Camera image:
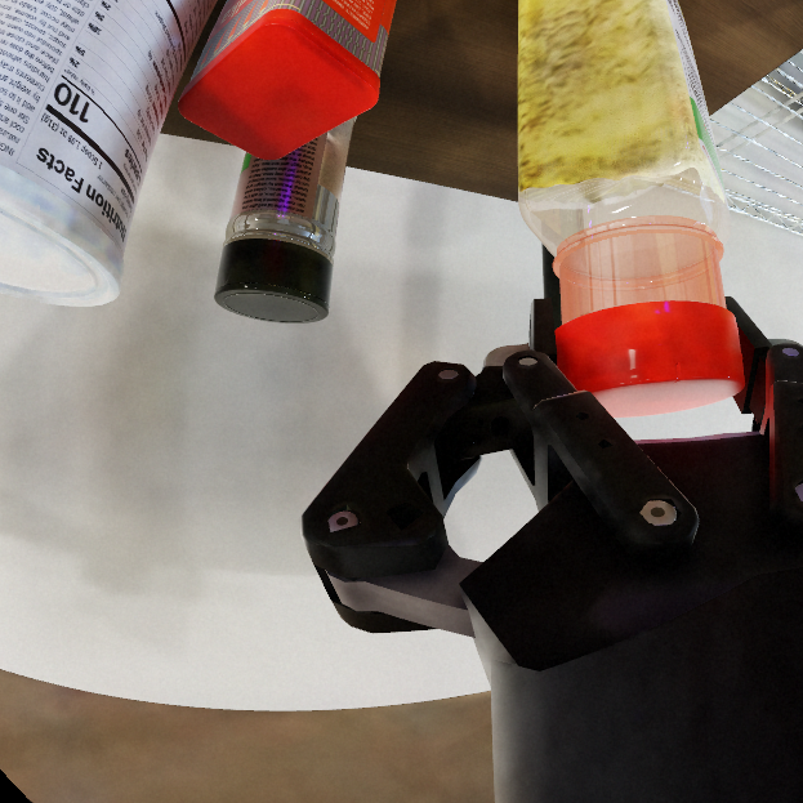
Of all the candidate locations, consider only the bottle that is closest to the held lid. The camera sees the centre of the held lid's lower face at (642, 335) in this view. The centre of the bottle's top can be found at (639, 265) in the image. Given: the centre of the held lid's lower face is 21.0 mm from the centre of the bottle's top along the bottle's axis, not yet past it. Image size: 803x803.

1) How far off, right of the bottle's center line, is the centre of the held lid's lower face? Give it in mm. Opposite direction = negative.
-0.8
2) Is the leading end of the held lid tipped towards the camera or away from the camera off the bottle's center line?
away
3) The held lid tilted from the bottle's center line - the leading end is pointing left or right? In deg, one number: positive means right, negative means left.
-1
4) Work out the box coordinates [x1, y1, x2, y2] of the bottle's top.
[553, 229, 724, 292]
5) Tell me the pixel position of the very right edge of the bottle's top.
(724, 256)
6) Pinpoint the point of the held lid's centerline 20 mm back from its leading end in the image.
(650, 401)
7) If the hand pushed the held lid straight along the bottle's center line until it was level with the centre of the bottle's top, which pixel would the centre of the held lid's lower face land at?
(636, 268)
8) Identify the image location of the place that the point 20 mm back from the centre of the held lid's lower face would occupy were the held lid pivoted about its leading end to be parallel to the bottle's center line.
(648, 402)
